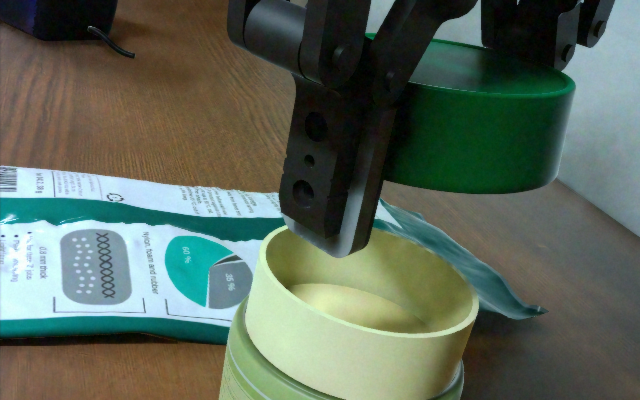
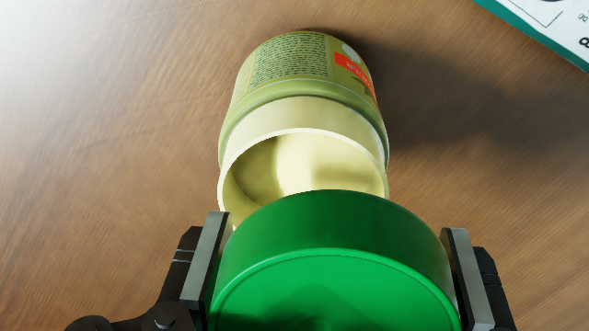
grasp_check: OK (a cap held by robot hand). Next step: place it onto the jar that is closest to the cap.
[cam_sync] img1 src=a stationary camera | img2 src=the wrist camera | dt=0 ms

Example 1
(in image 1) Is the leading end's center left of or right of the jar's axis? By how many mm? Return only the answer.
right, 4.8 mm
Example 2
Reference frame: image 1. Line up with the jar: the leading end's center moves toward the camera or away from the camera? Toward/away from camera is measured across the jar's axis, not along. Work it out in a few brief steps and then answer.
Image 1: leading end at [425, 144], jar at [369, 271]
Image 2: leading end at [333, 281], jar at [302, 199]
Let g be the gap along the axis, d the offset away from image 1's camera, and s the offset to the right in image 1
s ≈ 4.8 mm
In image 1 it looks 36.4 mm out along the axis: 0.9 g + 0.45 d - 0.01 s = 36.4
In image 2 it looks 9.4 mm across the axis (right is positive): 0.88 d + 0.47 s = 9.4
Solving: g = 36.4 mm, d = 8.1 mm
Answer: toward
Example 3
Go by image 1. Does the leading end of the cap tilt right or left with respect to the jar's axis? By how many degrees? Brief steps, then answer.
Leading end at [425, 144]
20 mm back along its center line: [439, 70]
If it were straight, that would be at [447, 71]
The difference has a component of 8.1 px left
At about 3.95 px/mm, that's 8.1 / 3.95 = 2.1 mm
Its rear end leans asin(2.1 / 20) = 6° that way, so its leading end points right
Answer: right, 6 degrees
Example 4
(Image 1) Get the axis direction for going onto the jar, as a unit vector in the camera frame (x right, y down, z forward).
[-0.22, 0.90, 0.38]
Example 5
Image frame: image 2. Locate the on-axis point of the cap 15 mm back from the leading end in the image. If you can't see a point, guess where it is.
[332, 321]
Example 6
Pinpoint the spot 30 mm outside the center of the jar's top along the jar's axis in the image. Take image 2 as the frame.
[302, 263]
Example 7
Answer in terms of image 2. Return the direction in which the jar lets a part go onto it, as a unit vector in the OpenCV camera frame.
[0.02, -0.61, 0.80]
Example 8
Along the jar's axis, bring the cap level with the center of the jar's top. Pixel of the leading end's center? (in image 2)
[328, 201]
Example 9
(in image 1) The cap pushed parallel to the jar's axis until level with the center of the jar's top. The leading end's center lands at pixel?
[390, 264]
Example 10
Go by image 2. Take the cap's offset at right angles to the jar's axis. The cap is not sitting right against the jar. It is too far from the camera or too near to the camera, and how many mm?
Too far from the camera, by 0.9 mm.
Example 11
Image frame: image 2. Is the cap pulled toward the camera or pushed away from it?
pushed
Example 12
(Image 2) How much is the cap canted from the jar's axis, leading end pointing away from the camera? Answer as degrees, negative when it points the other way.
5
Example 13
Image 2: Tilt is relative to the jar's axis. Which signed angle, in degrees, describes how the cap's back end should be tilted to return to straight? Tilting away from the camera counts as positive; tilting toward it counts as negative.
+5°
